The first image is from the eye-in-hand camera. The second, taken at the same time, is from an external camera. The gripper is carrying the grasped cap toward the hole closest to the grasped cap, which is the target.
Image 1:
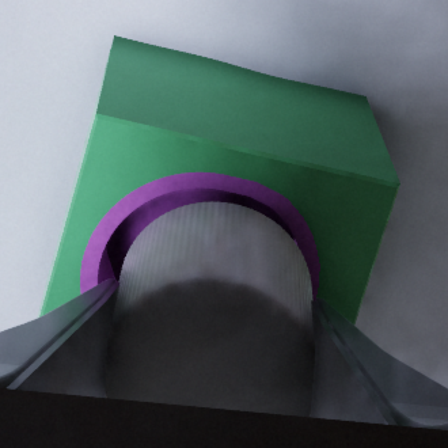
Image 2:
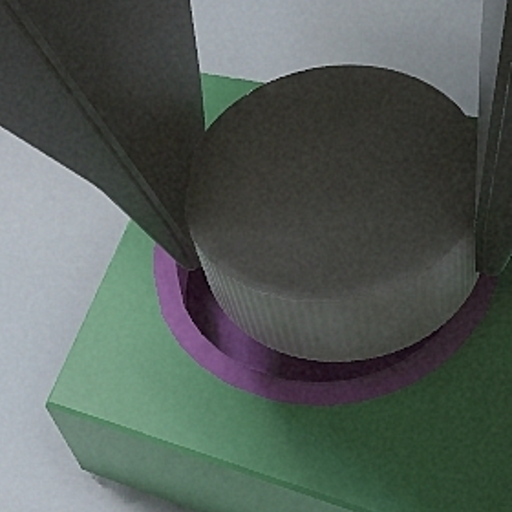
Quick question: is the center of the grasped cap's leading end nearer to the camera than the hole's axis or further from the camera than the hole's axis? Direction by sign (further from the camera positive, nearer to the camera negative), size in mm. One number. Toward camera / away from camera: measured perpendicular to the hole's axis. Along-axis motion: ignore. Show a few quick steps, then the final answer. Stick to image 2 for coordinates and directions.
Image 2: leading end at (344, 249), hole at (317, 253)
Image 1: leading end at (219, 290), hole at (200, 281)
Let g be the gap along the axis, d the offset away from image 2's camera, and s the offset to the right in image 2
s ≈ 3.6 mm
In image 2 it looks 0.3 mm out along the axis: 0.51 g + 0.86 d - 0.02 s = 0.3
In image 1 it looks 1.4 mm out along the axis: 0.68 g - 0.73 d - 0.04 s = 1.4
Solving: g = 1.7 mm, d = -0.6 mm
Answer: -0.6
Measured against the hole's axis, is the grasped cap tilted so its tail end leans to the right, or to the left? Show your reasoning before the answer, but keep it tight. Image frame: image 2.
Leading end at (344, 249)
10 mm back along its center line: (337, 211)
If it were straight, that would be at (343, 211)
The difference has a component of 6.4 px to the left
At about 8.01 px/mm, that's 6.4 / 8.01 = 0.8 mm
Its tail end leans asin(0.8 / 10) = 5° that way, so its leading end points to the right
Answer: left
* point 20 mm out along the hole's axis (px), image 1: (201, 382)
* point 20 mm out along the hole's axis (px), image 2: (313, 174)
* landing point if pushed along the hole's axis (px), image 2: (344, 256)
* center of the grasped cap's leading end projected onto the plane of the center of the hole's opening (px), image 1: (219, 282)
